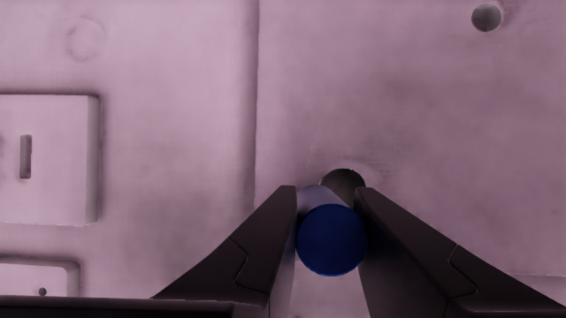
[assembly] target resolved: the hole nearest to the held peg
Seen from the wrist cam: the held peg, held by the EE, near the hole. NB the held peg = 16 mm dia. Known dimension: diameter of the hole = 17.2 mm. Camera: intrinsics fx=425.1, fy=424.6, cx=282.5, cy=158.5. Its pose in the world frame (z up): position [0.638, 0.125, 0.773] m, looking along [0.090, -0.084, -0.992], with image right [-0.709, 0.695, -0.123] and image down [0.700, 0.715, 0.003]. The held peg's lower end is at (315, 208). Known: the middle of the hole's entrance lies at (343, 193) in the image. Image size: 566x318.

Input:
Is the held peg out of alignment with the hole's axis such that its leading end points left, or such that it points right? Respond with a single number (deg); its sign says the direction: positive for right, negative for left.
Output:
-7
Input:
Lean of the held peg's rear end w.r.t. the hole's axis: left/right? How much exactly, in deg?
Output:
7° right
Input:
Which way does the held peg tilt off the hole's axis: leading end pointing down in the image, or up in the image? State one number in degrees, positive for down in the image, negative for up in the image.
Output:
-1
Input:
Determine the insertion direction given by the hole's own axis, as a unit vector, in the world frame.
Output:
[0.00, 0.00, -1.00]
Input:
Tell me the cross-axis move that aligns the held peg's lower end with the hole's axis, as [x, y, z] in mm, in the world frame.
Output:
[-9.9, 3.2, 0.0]
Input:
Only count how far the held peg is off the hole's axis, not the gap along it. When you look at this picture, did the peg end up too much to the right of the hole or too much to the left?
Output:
left
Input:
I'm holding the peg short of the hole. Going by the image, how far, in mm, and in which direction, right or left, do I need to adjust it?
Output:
9.3 mm, right
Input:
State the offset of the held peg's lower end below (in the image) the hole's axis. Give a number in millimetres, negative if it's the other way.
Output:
4.7
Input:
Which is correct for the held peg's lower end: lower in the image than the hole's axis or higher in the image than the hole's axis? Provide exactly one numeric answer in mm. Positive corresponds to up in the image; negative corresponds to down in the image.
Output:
-4.7
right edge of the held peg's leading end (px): (339, 208)
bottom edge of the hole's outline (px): (343, 219)
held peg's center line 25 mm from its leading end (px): (321, 220)
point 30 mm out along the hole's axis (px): (345, 203)
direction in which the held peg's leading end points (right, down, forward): [0.00, -0.03, 1.00]
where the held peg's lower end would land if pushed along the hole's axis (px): (315, 207)
